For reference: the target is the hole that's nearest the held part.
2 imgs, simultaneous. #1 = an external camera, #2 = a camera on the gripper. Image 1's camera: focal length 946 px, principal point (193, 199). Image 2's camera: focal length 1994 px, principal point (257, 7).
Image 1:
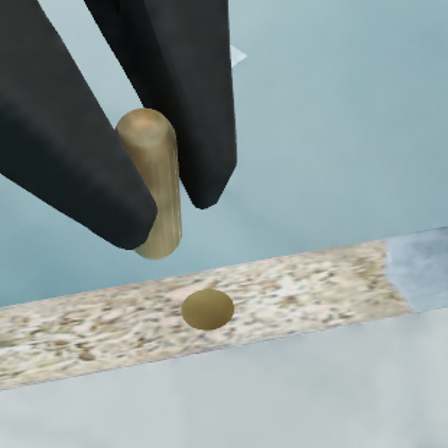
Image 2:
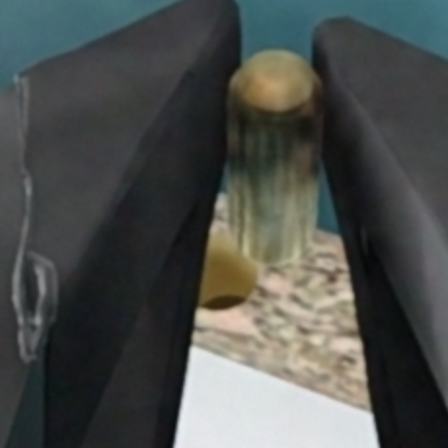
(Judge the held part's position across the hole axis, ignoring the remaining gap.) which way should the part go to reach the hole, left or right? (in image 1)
right
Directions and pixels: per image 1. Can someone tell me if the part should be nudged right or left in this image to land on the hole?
It should be nudged right.
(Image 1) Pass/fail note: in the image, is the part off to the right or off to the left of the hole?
Off to the left
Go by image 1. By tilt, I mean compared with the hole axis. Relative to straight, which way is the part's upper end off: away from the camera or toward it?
Its upper end is off toward the camera.
